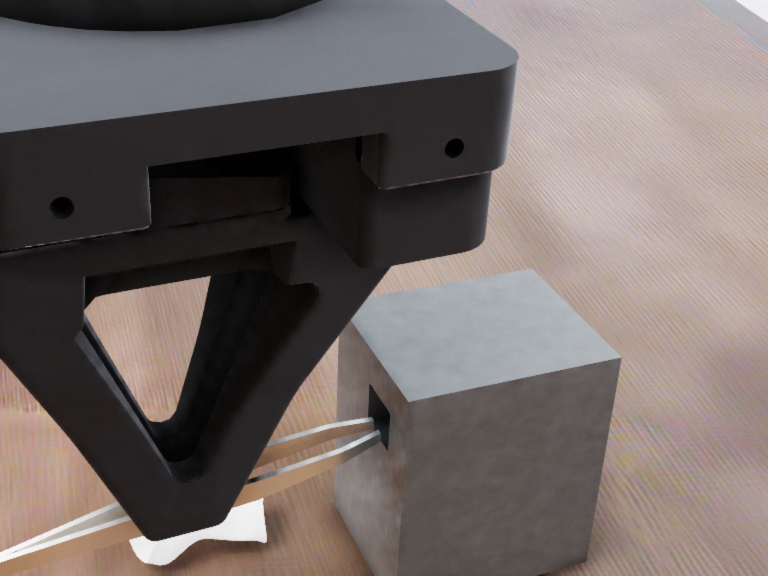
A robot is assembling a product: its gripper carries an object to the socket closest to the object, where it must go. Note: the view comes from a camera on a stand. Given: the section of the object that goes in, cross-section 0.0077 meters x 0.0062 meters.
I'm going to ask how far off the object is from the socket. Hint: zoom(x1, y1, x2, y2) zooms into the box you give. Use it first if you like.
zoom(190, 300, 430, 540)
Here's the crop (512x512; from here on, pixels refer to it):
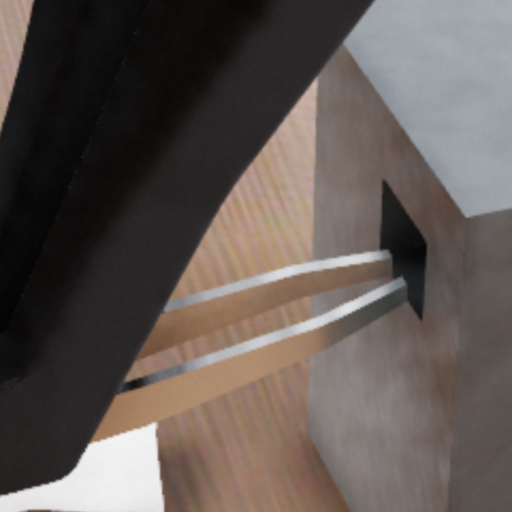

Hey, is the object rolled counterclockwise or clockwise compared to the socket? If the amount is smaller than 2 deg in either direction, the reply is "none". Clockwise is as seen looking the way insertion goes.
Clockwise

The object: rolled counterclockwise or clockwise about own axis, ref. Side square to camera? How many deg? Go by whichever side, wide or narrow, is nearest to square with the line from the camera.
Counterclockwise, 34 deg

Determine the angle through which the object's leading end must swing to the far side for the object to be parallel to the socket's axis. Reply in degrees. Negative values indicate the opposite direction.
6

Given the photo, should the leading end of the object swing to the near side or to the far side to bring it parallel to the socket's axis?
Far side

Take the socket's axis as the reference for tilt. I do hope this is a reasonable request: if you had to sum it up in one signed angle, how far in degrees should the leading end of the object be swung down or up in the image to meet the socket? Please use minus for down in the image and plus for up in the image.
-8°

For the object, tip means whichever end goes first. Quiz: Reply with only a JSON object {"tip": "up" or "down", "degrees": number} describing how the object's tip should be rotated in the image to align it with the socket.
{"tip": "down", "degrees": 8}

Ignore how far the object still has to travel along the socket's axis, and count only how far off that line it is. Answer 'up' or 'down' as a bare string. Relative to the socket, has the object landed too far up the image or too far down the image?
down

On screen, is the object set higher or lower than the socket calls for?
lower

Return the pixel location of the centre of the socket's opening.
[402, 249]

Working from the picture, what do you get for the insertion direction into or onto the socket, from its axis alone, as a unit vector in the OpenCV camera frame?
[0.92, -0.16, 0.35]

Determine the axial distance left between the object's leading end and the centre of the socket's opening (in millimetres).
1.4 mm

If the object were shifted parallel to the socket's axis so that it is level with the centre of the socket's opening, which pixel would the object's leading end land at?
[411, 272]

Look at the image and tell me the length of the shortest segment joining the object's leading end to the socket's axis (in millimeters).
2.4 mm
